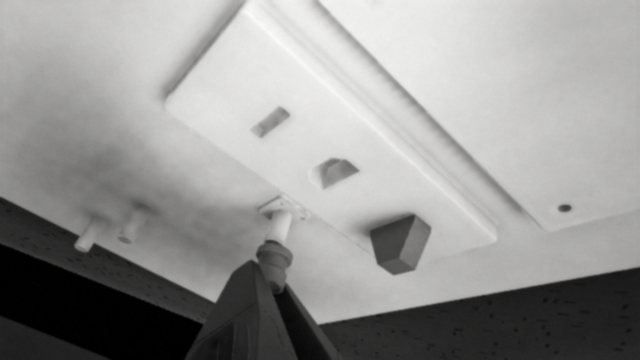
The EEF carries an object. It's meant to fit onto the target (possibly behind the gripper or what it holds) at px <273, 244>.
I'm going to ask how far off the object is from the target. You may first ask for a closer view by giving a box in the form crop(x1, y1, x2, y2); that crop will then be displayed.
crop(240, 210, 340, 310)
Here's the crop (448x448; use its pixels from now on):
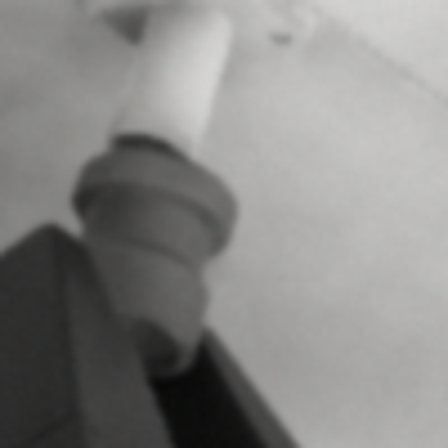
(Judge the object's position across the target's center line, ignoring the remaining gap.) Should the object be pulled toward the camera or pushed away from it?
pushed
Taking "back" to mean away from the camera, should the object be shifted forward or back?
back
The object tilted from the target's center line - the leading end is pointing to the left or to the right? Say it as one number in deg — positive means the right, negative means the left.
-1
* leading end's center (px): (160, 190)
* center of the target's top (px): (148, 155)
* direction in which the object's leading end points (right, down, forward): [0.18, -0.75, 0.63]
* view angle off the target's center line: 63 degrees
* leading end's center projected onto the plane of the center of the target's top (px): (172, 152)
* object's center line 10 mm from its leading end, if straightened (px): (128, 291)
